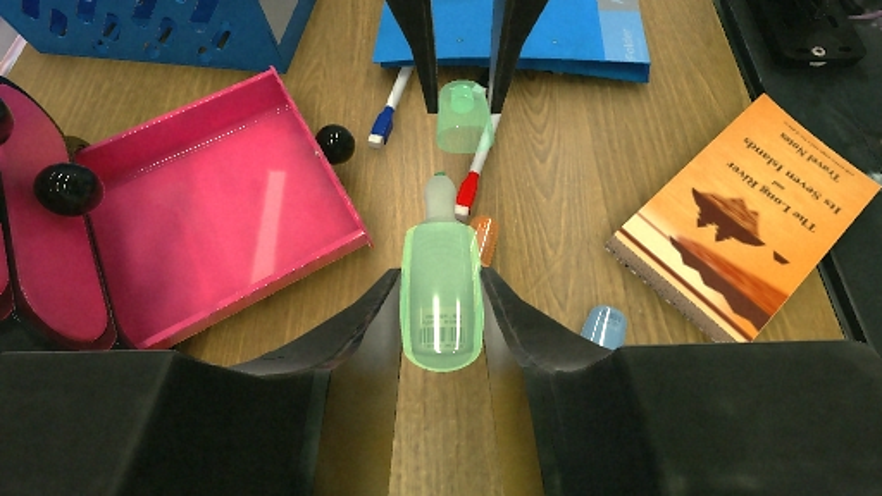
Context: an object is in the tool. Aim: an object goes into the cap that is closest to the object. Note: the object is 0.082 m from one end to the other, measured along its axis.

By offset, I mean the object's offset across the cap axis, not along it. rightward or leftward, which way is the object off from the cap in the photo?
leftward

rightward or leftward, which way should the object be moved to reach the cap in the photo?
rightward

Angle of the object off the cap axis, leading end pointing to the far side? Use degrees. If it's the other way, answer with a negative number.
1.2

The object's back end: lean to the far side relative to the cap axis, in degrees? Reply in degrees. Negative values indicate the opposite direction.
-1.2
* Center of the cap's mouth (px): (465, 140)
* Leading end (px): (439, 171)
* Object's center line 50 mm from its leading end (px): (441, 273)
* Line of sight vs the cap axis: 39.6°
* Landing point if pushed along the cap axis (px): (439, 143)
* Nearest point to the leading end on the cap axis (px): (467, 168)
